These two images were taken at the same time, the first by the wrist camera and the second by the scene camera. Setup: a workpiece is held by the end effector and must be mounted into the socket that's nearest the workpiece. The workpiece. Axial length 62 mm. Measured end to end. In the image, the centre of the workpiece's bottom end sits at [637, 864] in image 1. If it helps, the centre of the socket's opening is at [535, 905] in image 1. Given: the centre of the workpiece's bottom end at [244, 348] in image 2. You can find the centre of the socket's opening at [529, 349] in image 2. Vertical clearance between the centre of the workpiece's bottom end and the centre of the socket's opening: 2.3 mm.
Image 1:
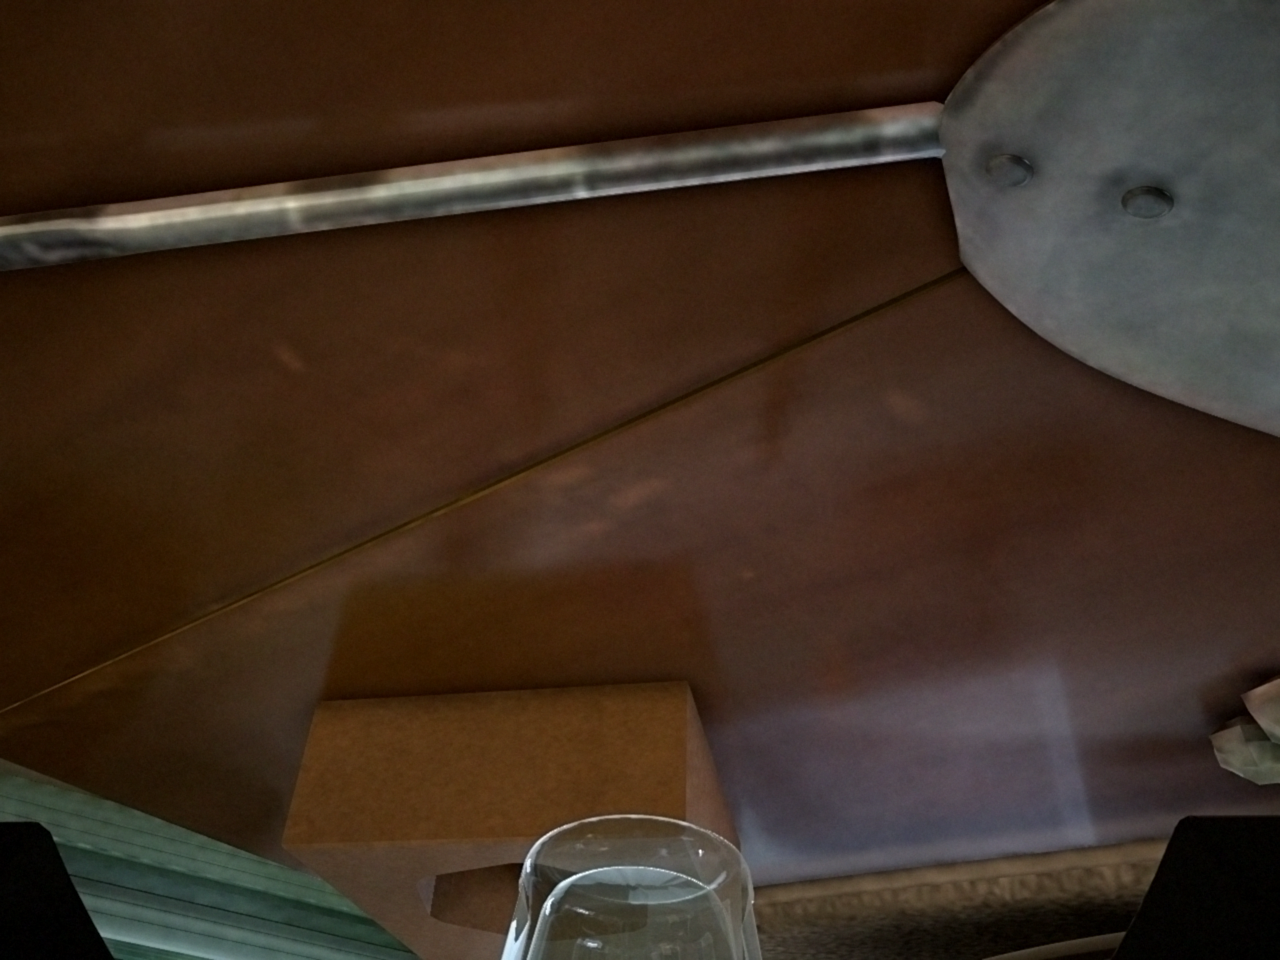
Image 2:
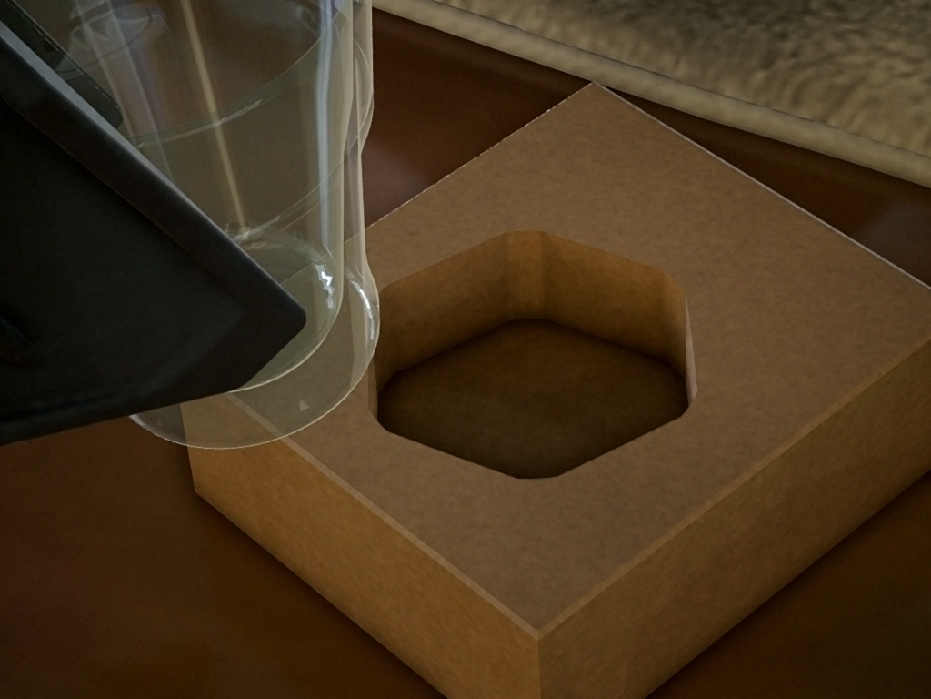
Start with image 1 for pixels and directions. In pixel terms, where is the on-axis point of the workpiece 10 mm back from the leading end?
[634, 926]
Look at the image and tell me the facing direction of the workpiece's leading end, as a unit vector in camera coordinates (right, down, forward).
[0.04, -0.70, 0.71]
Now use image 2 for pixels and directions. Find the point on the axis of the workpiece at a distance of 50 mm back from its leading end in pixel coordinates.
[158, 62]
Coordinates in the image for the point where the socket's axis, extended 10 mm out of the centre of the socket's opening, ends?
[527, 292]
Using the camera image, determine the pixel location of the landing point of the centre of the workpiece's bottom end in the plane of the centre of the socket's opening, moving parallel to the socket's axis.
[246, 361]
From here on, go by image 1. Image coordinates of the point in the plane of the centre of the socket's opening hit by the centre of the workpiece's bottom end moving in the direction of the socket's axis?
[637, 849]
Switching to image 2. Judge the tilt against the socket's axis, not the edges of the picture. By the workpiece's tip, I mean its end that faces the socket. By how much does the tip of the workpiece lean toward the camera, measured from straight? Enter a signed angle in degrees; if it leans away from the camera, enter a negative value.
-3°
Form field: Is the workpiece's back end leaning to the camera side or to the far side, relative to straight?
The back end leans 3° to the camera side.
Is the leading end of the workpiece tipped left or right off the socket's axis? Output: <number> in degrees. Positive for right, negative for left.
6
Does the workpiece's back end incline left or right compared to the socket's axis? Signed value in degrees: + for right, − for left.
-6
